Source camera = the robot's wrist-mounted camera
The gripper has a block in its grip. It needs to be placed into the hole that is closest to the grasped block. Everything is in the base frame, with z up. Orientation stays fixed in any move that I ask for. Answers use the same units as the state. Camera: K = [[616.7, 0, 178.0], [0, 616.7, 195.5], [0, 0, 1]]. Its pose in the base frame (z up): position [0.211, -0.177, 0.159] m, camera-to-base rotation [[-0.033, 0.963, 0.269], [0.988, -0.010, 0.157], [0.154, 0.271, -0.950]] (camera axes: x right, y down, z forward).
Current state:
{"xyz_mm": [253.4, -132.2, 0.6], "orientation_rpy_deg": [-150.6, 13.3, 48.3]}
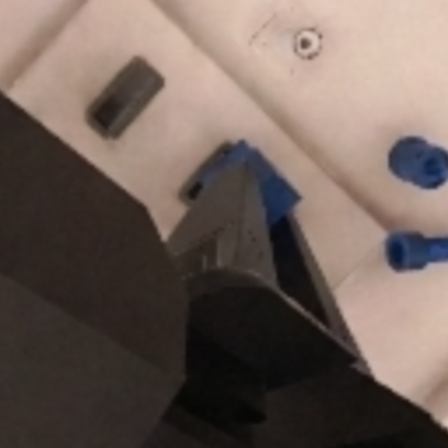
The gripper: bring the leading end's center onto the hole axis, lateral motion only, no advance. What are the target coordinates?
[258.5, -135.0, 0.6]
